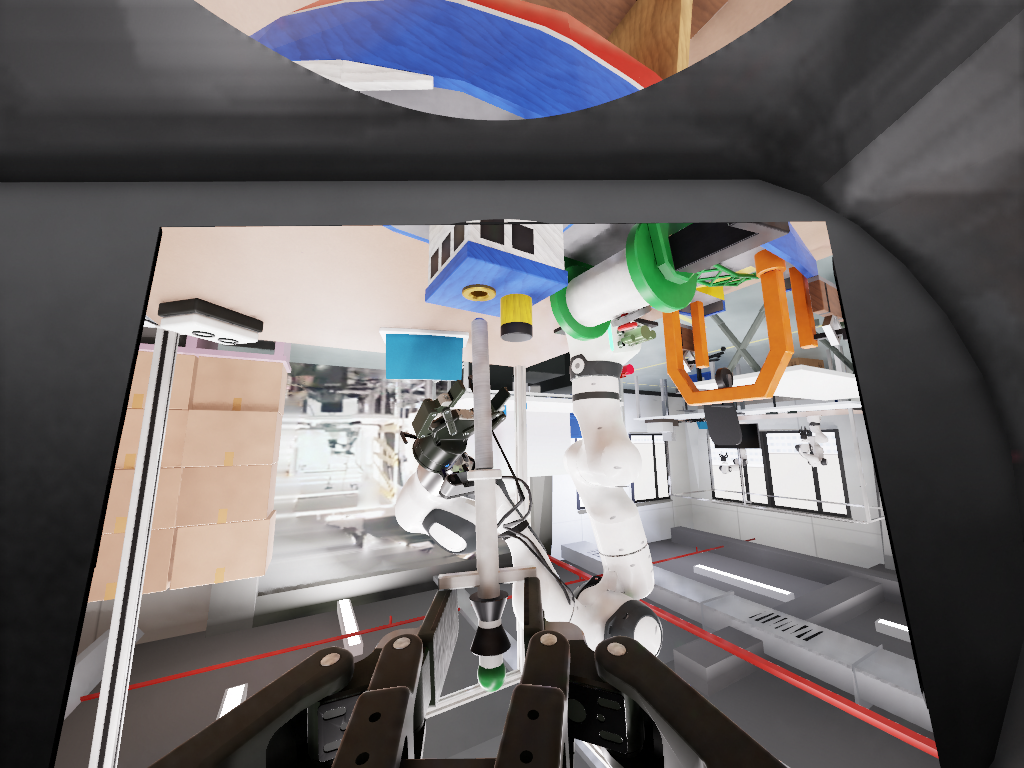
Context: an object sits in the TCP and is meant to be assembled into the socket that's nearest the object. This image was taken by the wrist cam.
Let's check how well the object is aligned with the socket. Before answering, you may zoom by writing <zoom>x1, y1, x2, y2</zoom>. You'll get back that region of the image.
<zoom>420, 260, 530, 370</zoom>
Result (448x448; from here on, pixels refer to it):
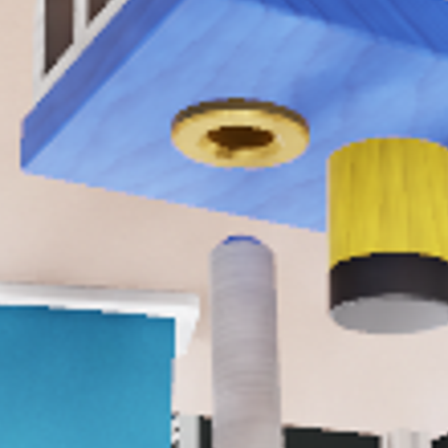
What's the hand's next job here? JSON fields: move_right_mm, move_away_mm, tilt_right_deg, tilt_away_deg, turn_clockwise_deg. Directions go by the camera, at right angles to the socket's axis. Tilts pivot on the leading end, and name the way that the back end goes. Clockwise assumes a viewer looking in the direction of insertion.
{"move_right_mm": -0.1, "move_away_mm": 1.5, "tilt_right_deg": -2, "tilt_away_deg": 6, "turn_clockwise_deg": 0}
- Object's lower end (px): [241, 242]
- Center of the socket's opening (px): [240, 143]
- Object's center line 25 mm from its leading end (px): [248, 439]
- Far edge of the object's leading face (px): [241, 255]
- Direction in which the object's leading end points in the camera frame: [-0.06, -0.96, 0.26]
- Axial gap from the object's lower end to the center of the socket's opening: 13.3 mm
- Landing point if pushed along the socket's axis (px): [241, 138]
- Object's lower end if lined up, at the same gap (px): [240, 246]
